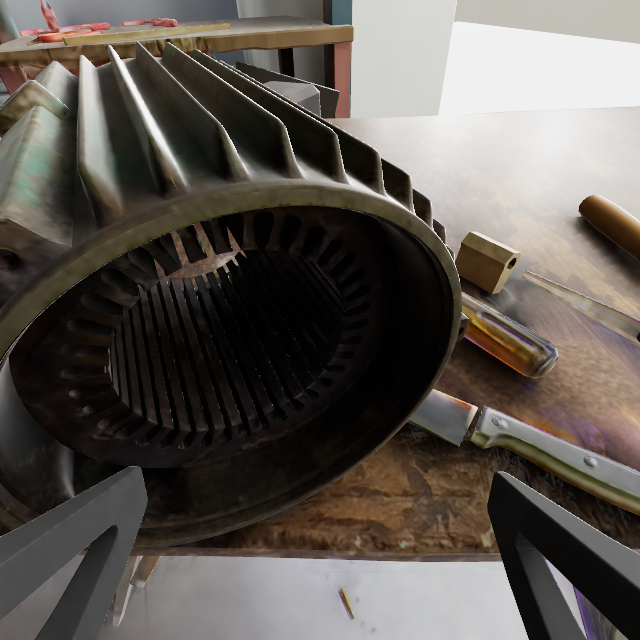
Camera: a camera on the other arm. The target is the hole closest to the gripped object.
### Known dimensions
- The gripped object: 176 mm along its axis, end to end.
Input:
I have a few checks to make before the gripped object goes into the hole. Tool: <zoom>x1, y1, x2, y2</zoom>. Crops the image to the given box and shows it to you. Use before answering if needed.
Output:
<zoom>490, 210, 590, 310</zoom>
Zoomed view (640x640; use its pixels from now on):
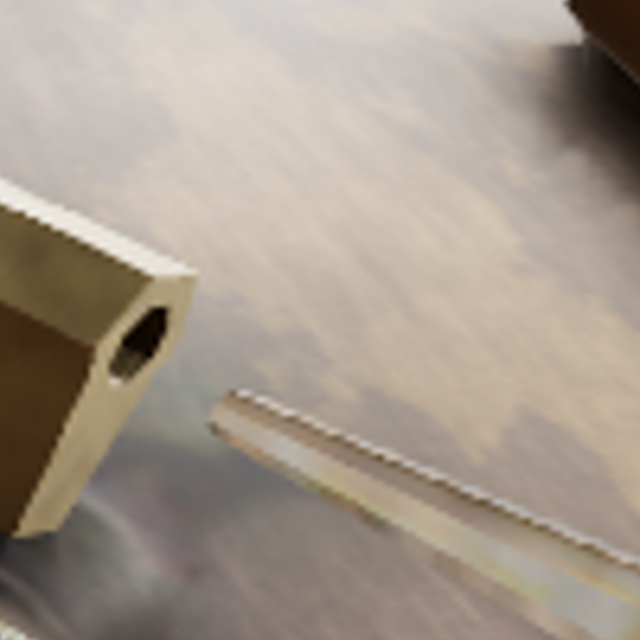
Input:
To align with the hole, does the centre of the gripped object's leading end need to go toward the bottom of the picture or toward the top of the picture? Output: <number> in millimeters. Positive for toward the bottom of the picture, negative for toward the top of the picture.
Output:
-2.2
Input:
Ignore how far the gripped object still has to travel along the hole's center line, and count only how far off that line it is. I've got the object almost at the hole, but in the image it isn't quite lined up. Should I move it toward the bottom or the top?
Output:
top
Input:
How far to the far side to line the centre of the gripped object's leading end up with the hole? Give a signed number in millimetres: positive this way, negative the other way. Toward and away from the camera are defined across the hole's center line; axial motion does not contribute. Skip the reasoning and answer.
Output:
9.1
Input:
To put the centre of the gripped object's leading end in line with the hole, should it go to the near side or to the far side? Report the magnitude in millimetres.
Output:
9.1 mm to the far side
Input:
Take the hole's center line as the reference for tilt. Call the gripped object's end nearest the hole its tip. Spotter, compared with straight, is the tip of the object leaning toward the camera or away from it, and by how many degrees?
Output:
Away from the camera, 13°
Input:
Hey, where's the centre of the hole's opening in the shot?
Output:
(139, 345)
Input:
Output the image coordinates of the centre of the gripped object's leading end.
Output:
(226, 411)
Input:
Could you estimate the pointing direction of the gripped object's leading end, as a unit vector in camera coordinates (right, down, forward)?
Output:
[-0.38, -0.51, 0.77]
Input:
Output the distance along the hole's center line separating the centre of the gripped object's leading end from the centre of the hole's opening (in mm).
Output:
16.9
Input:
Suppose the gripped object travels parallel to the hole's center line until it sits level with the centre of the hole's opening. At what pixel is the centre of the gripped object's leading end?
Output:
(103, 348)
